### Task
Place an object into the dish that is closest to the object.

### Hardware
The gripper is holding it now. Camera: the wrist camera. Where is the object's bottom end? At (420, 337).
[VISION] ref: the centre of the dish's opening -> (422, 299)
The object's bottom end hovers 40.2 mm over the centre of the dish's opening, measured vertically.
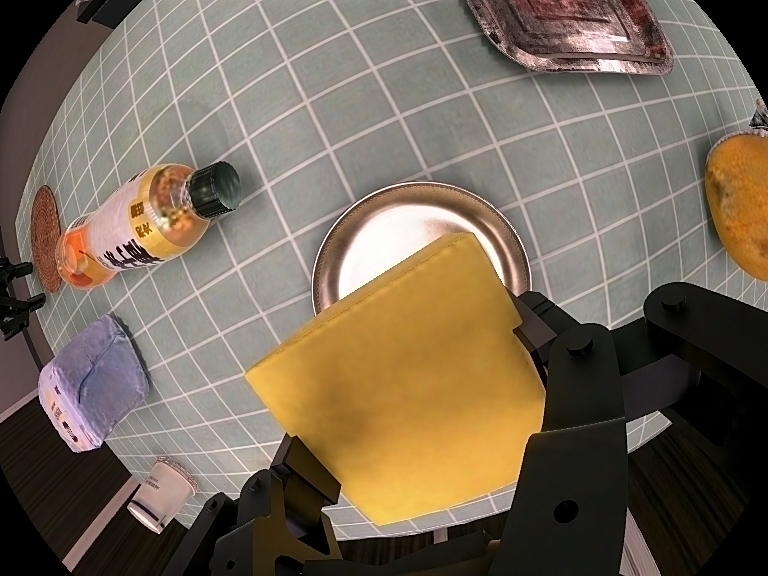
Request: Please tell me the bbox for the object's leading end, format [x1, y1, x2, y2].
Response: [320, 232, 517, 420]
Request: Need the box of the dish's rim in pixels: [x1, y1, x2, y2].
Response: [313, 184, 526, 391]
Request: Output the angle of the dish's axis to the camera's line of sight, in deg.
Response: 18°
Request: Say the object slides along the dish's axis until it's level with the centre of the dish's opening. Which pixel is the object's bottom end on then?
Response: (418, 308)
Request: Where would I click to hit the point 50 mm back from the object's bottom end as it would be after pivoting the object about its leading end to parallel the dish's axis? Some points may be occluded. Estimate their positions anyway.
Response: (425, 403)
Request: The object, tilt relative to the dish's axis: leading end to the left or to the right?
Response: Right
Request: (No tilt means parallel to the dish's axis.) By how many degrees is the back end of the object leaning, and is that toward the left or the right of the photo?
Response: 2°, toward the left.
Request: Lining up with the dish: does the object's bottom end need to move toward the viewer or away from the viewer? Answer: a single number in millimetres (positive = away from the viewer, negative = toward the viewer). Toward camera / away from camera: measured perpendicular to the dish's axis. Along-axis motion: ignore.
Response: -5.8
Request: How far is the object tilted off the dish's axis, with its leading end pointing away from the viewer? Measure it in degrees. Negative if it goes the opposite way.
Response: 6
